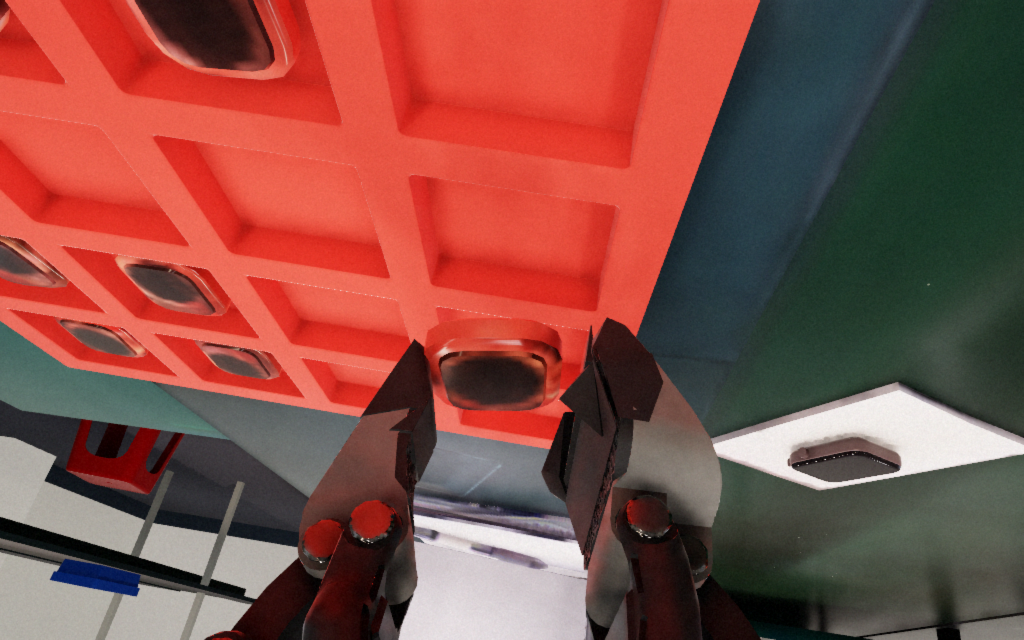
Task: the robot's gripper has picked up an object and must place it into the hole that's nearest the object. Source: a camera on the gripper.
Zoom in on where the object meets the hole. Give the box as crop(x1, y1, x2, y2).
crop(240, 60, 640, 460)
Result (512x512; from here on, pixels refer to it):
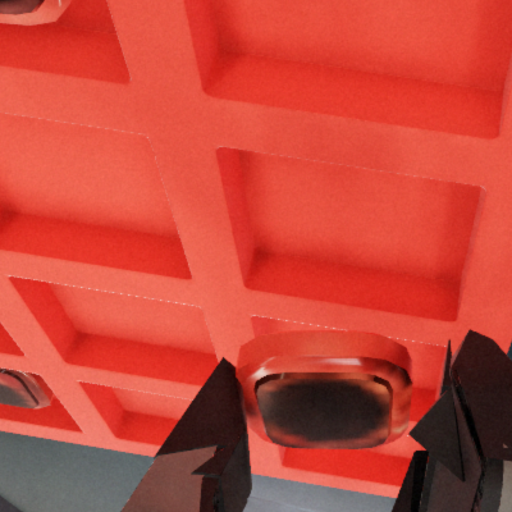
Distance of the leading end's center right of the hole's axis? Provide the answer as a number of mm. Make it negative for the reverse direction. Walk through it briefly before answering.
Leading end at (326, 372), hole at (349, 245)
Gap along the axis ≈ 30.0 mm
Pushed straight in, it lands at (351, 248)
Its miss has a component of 2.2 px right
Scale that way ≈ 4.68 px/mm
Offset = 2.2 / 4.68 = 0.5 mm
Final answer: 0.5
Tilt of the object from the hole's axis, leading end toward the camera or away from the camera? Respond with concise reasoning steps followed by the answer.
Leading end at (326, 372)
10 mm back along its center line: (325, 419)
If it were straight, that would be at (317, 419)
The difference has a component of 1.0 px toward the camera
At about 1.95 px/mm, that's 1.0 / 1.95 = 0.5 mm
Its tail end leans asin(0.5 / 10) = 3° that way, so its leading end points away from the camera
Final answer: Away
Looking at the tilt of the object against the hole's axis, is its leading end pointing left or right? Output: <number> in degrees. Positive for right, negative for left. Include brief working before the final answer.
Leading end at (326, 372)
10 mm back along its center line: (325, 419)
If it were straight, that would be at (317, 419)
The difference has a component of 7.3 px right
At about 5.22 px/mm, that's 7.3 / 5.22 = 1.4 mm
Its tail end leans asin(1.4 / 10) = 8° that way, so its leading end points left
Final answer: -8
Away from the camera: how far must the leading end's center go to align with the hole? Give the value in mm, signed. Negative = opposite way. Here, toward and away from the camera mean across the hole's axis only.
-0.7
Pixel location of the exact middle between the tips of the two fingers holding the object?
(329, 386)
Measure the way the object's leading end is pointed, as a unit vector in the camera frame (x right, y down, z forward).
[0.02, -0.86, 0.51]
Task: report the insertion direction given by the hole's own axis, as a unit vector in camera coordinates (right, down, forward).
[0.16, -0.87, 0.47]
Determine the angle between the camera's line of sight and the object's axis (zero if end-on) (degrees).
62°
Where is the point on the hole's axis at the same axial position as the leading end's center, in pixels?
(324, 370)
